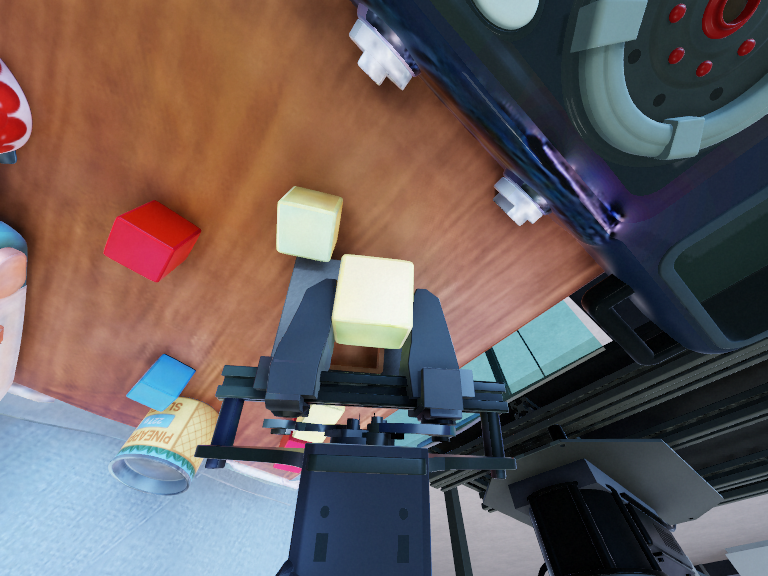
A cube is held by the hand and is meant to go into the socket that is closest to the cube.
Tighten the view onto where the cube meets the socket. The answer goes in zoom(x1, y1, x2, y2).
zoom(280, 250, 450, 420)
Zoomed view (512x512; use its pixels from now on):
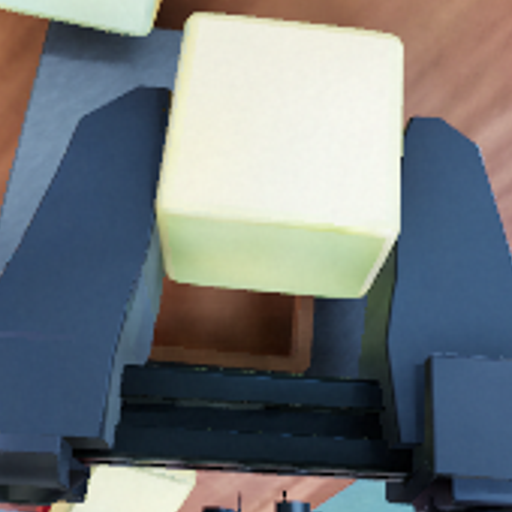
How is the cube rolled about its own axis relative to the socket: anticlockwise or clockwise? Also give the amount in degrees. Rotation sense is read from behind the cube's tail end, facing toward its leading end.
0°
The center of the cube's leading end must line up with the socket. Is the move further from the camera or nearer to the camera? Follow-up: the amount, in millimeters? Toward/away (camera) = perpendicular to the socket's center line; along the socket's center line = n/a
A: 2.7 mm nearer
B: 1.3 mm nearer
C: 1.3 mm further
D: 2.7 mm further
A
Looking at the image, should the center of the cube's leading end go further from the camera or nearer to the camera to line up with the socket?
nearer
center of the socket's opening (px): [207, 254]
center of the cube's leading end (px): [274, 201]
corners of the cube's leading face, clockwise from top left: [192, 110], [370, 128], [364, 302], [166, 284]
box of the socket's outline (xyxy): [93, 159, 309, 357]
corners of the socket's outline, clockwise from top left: [127, 159], [309, 177], [296, 357], [93, 340]
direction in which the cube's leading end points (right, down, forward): [-0.09, 0.47, 0.88]
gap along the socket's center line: 17.6 mm
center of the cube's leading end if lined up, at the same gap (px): [206, 214]
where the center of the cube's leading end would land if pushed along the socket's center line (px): [268, 241]
